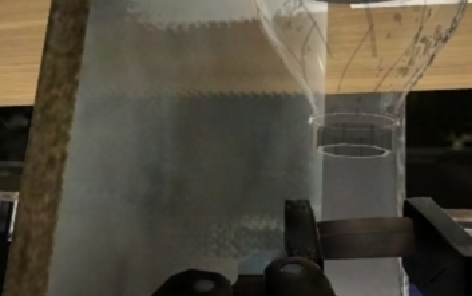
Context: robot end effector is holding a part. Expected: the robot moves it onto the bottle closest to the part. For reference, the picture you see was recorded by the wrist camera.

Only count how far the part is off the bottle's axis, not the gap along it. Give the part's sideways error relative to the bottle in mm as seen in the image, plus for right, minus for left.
+2 mm

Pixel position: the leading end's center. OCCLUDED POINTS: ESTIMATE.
(360,220)

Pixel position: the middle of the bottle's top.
(353,151)

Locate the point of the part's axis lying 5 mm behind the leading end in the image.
(362,240)

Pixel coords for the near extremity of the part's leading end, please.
(361,218)

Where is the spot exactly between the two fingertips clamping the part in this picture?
(355,229)

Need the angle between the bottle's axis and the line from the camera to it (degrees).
79°

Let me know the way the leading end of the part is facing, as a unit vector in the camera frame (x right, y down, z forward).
[-0.04, -0.96, 0.27]

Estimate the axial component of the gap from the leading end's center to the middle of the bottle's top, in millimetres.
19 mm

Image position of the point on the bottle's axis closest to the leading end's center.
(351,220)

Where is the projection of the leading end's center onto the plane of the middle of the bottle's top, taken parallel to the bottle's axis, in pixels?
(361,150)
